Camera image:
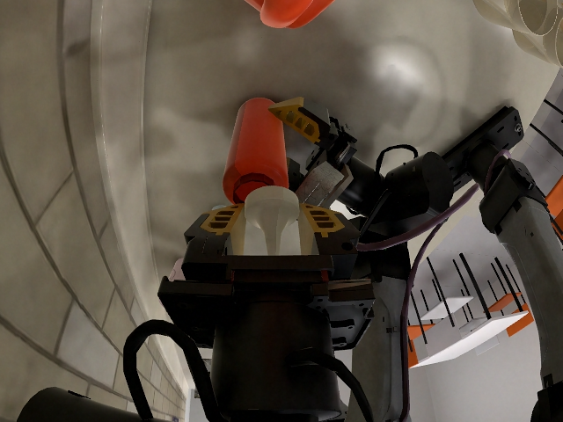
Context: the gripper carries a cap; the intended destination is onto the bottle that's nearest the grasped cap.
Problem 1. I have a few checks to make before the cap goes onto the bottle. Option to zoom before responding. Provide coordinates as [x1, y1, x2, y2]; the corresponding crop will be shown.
[200, 160, 330, 290]
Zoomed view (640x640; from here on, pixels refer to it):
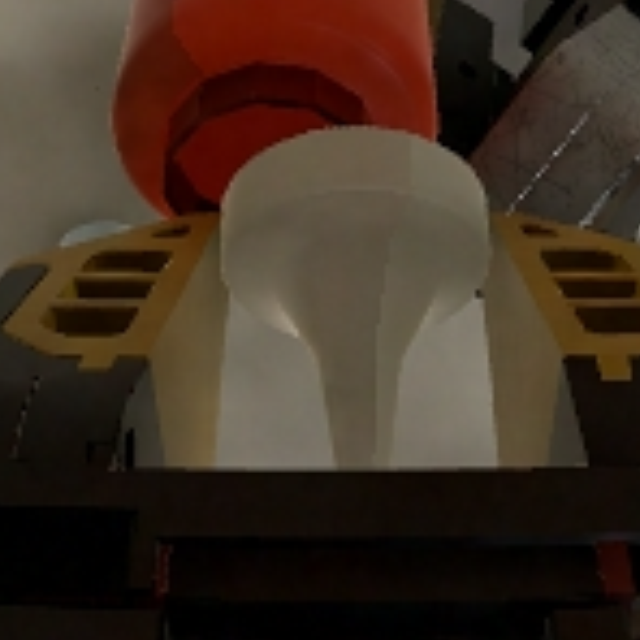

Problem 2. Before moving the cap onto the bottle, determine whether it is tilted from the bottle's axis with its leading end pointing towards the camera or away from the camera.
Towards

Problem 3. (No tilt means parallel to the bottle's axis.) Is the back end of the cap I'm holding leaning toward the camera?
No.

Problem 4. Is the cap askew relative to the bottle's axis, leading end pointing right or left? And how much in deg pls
Left, 1 degree
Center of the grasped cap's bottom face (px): (353, 207)
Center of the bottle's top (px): (271, 185)
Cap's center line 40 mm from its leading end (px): (362, 441)
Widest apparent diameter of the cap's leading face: 263 px
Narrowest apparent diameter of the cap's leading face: 159 px
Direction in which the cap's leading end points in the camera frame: [-0.05, -0.82, 0.58]
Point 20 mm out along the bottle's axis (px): (266, 276)
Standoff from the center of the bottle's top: 5.3 mm
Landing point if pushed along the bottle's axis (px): (353, 185)
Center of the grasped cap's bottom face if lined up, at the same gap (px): (269, 208)
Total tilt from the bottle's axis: 11 degrees
